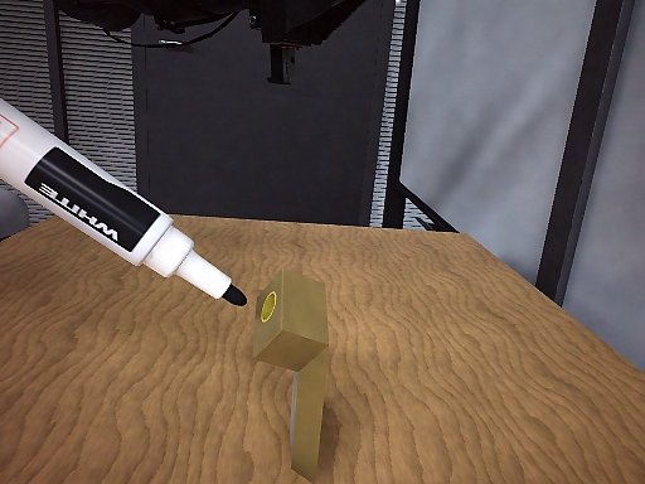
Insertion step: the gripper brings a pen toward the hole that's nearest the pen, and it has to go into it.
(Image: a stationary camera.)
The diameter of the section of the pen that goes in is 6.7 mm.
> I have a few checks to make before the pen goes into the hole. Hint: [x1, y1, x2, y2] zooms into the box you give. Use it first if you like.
[130, 180, 310, 360]
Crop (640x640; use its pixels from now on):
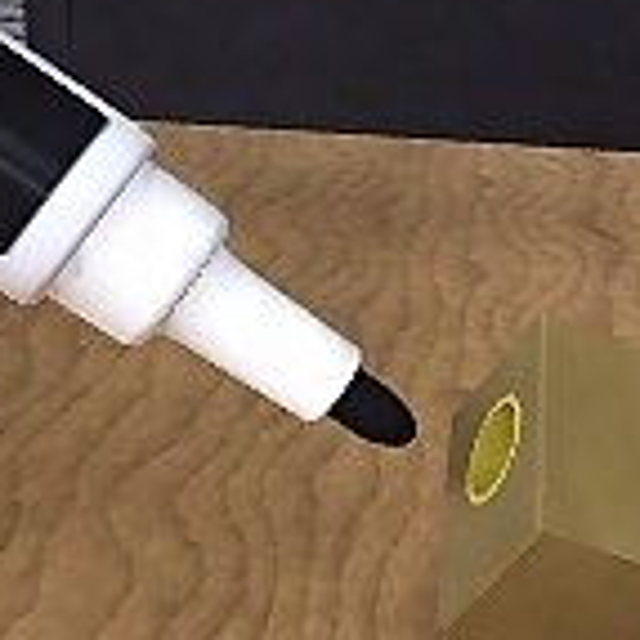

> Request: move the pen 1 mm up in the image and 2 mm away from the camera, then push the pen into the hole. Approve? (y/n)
No. Tilt the pen's tail end 15° down in the image and 5° toward the camera, pivoting on its leading end. Then make that move, and push it straight in.
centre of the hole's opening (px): (493, 449)
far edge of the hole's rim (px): (477, 443)
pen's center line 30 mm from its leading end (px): (65, 204)
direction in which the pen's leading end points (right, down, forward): [0.77, 0.58, 0.27]
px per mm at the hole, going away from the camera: 4.5
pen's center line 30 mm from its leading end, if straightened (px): (9, 303)
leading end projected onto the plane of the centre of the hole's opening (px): (498, 467)
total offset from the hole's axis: 3 mm
